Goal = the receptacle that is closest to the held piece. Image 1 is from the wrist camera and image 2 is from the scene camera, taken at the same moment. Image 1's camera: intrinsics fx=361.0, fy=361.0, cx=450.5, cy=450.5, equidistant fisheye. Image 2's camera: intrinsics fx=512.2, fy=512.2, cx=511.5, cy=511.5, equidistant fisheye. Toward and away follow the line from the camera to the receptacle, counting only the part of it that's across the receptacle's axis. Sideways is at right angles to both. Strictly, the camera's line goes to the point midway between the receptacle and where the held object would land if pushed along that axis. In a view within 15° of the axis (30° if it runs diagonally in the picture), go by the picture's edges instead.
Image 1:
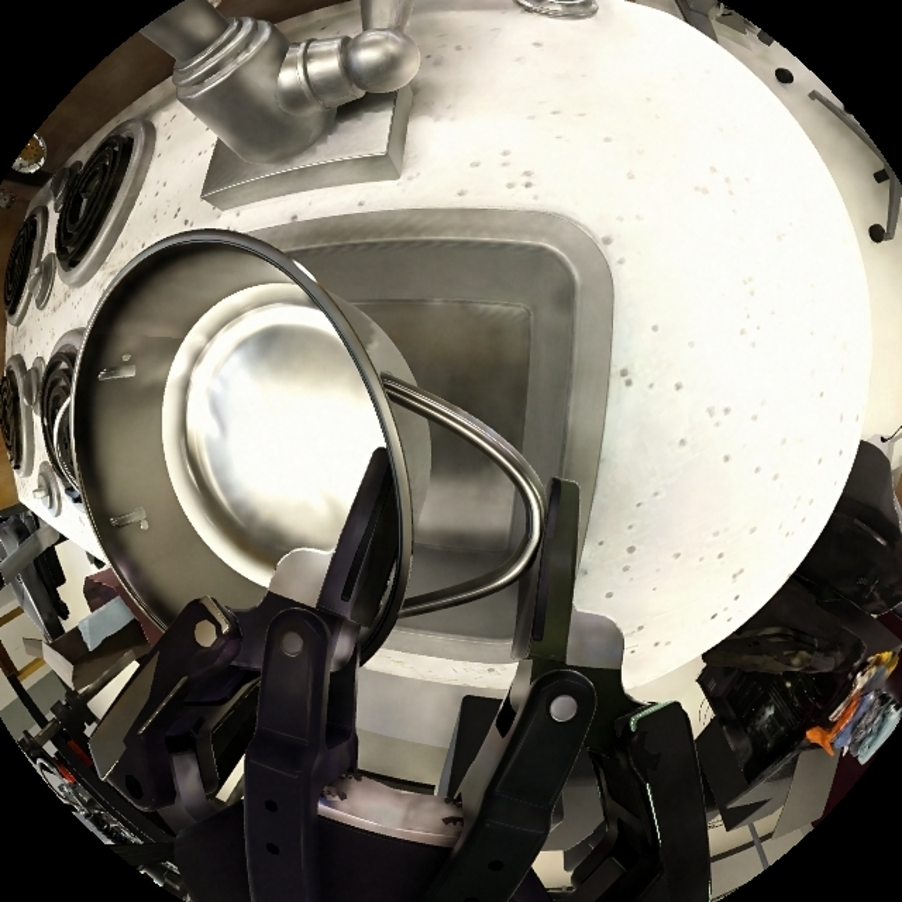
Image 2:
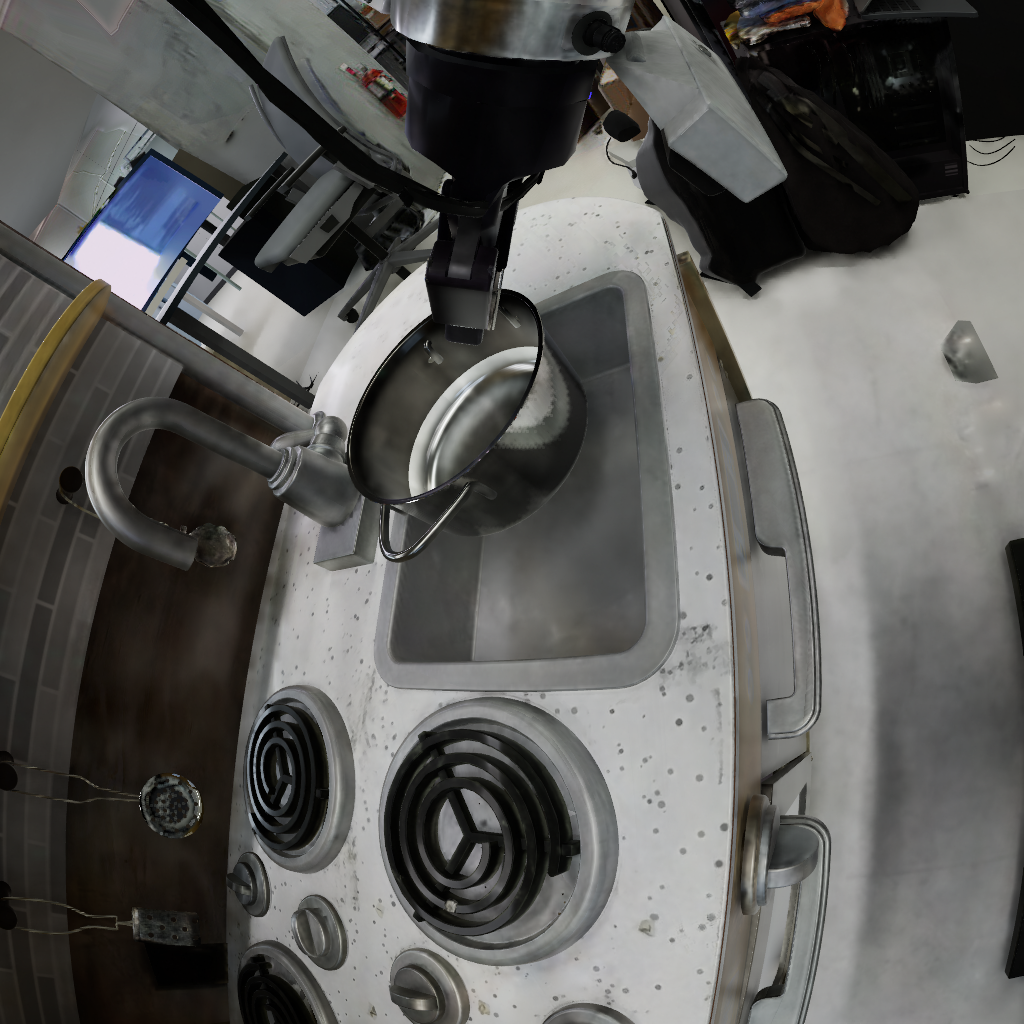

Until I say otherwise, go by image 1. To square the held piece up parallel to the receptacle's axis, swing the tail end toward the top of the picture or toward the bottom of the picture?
Up

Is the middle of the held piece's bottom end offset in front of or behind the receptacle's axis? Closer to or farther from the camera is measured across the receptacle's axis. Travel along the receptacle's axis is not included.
In front

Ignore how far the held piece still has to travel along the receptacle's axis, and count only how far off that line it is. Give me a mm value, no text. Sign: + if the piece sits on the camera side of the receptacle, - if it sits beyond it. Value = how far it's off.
9.0
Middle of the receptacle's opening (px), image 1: (273, 443)
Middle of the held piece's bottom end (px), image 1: (286, 443)
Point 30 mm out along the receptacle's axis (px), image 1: (226, 460)
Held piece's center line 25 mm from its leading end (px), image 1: (248, 459)
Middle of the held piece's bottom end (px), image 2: (502, 445)
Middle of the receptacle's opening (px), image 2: (507, 461)
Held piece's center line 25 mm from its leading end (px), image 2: (476, 423)
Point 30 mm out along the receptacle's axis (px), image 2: (474, 435)
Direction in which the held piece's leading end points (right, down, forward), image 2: [0.56, 0.39, 0.73]
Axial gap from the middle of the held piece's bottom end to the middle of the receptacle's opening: 3.9 mm
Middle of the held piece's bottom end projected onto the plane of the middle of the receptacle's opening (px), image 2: (506, 448)
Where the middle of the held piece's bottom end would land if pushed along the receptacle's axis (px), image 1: (291, 442)

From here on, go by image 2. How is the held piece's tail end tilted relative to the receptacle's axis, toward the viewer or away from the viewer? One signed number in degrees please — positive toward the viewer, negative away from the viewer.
1
